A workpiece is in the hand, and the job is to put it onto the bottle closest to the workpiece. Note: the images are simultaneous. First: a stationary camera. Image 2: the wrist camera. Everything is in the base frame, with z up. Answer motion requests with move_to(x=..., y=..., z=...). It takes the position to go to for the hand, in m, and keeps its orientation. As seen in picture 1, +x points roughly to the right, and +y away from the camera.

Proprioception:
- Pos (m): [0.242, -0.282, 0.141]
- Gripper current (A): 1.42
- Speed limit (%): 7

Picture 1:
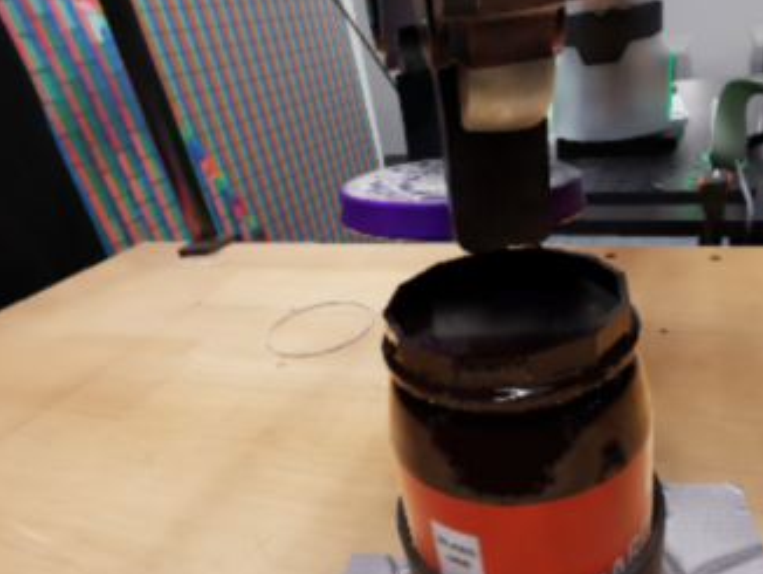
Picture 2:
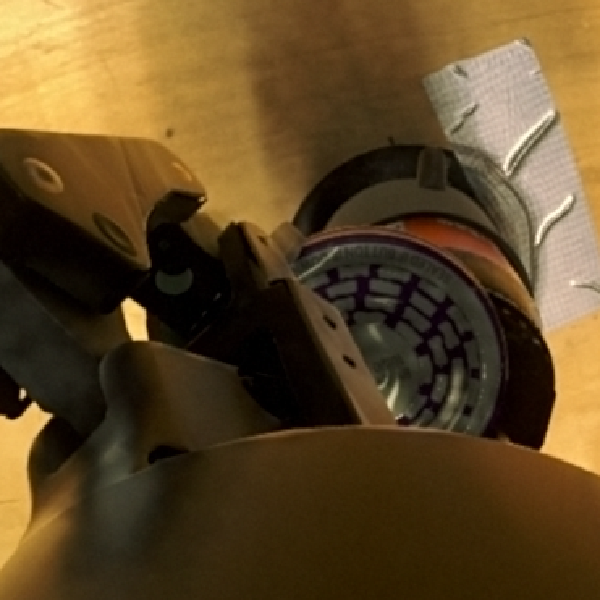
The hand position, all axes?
[0.242, -0.282, 0.141]
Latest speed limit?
7%
